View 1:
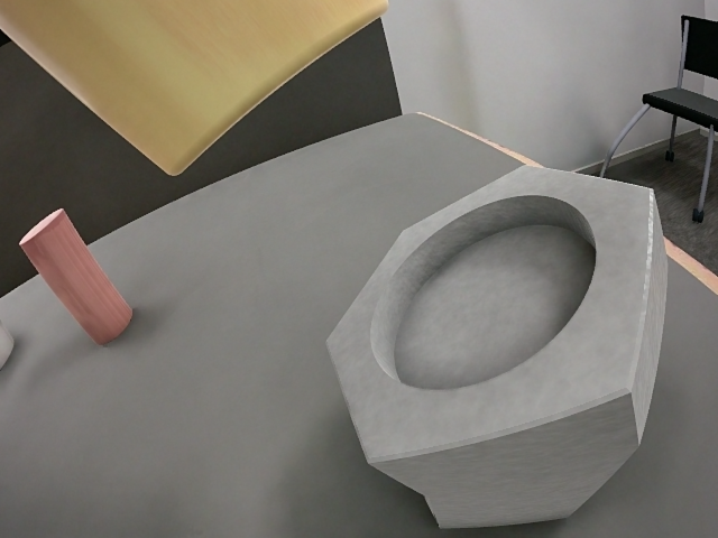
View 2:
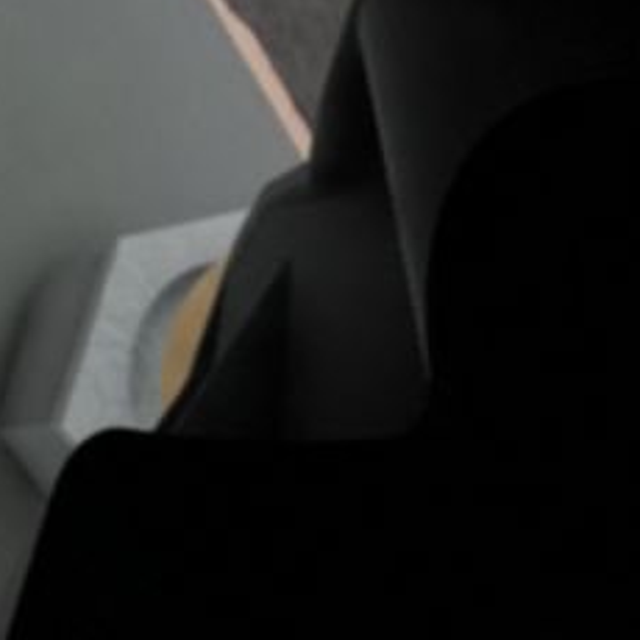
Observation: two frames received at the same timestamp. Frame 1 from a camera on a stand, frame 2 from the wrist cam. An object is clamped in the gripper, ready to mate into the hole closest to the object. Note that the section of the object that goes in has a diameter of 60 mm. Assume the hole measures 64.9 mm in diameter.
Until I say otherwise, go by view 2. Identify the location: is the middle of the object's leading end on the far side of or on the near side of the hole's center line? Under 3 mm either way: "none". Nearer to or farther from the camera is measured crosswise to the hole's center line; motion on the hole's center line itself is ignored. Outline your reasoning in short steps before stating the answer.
View 2: leading end at (292, 378), hole at (241, 372)
View 1: leading end at (278, 87), hole at (472, 276)
Let g be the gap along the axis, d the offset away from view 2's camera, and s the offset downward in view 2
s ≈ 1.8 mm
In view 2 it looks 10.4 mm out along the axis: 0.29 g + 0.96 d - 0.01 s = 10.4
In view 1 it looks 53.4 mm out along the axis: 0.81 g - 0.3 d - 0.5 s = 53.4
Solving: g = 63.9 mm, d = -8.5 mm
Answer: near side
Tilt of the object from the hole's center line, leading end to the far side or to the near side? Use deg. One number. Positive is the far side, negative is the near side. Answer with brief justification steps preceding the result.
Leading end at (292, 378)
10 mm back along its center line: (314, 381)
If it were straight, that would be at (310, 377)
The difference has a component of 3.8 px to the far side
At about 4.75 px/mm, that's 3.8 / 4.75 = 0.8 mm
Its back end leans asin(0.8 / 10) = 5° that way, so its leading end points to the near side
Answer: -5
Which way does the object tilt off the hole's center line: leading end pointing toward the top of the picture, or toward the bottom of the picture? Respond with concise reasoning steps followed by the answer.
Leading end at (292, 378)
10 mm back along its center line: (314, 381)
If it were straight, that would be at (310, 377)
The difference has a component of 3.3 px toward the bottom of the picture
At about 5.47 px/mm, that's 3.3 / 5.47 = 0.6 mm
Its back end leans asin(0.6 / 10) = 3° that way, so its leading end points toward the top of the picture
Answer: up
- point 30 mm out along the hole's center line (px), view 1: (406, 184)
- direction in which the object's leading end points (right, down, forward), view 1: [0.57, 0.66, 0.49]
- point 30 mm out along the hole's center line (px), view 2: (276, 370)
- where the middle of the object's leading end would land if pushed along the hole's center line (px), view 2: (212, 380)
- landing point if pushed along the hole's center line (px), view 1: (442, 289)
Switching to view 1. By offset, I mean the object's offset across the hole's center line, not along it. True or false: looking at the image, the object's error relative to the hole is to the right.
False
